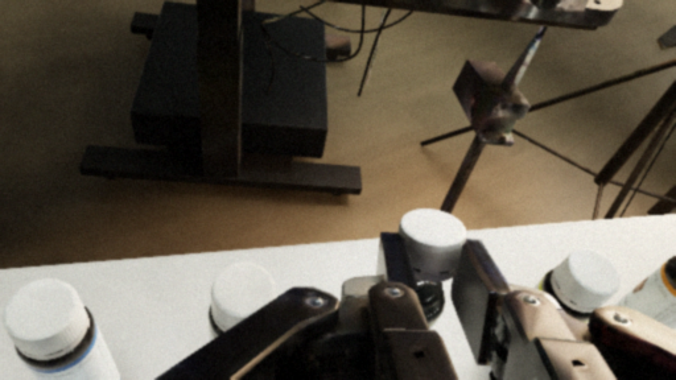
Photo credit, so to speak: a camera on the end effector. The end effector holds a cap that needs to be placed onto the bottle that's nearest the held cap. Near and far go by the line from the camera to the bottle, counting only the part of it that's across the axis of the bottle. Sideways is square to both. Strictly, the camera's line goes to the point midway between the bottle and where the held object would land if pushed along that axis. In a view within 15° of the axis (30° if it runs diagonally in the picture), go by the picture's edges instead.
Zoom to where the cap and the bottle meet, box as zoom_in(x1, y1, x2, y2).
zoom_in(320, 220, 470, 370)
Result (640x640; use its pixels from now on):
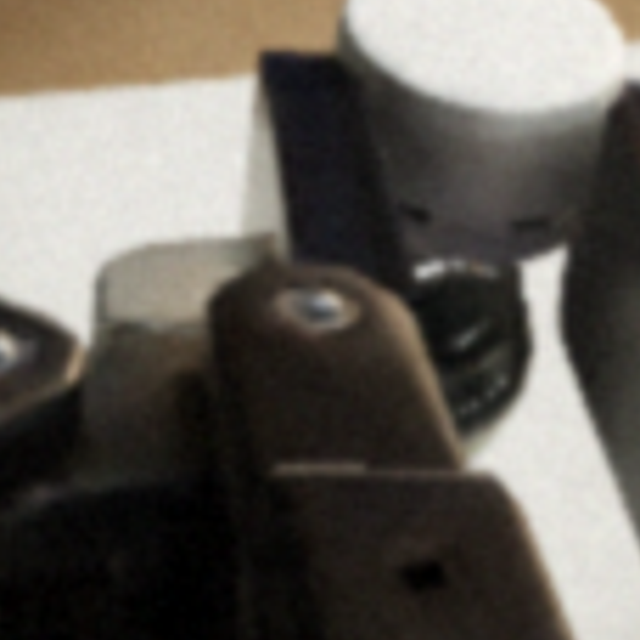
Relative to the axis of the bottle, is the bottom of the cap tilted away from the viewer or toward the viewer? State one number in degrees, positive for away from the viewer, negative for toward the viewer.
-15.3
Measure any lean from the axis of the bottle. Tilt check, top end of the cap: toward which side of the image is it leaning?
Left
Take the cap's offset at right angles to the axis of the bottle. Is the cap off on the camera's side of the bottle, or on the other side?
the camera's side
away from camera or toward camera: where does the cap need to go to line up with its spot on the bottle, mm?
away from camera, 7.6 mm
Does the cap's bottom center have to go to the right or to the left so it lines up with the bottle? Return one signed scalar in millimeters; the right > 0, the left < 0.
+2.4
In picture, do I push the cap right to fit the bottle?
Yes
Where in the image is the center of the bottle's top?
(434, 271)
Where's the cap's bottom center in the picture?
(454, 173)
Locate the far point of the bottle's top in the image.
(471, 204)
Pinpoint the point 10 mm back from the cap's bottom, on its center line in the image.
(476, 66)
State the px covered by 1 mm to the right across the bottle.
11.9
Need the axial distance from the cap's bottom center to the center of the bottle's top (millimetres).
24.2 mm
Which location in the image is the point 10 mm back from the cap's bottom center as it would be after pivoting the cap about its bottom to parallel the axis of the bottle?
(493, 101)
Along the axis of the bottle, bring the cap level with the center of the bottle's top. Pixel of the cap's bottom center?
(373, 323)
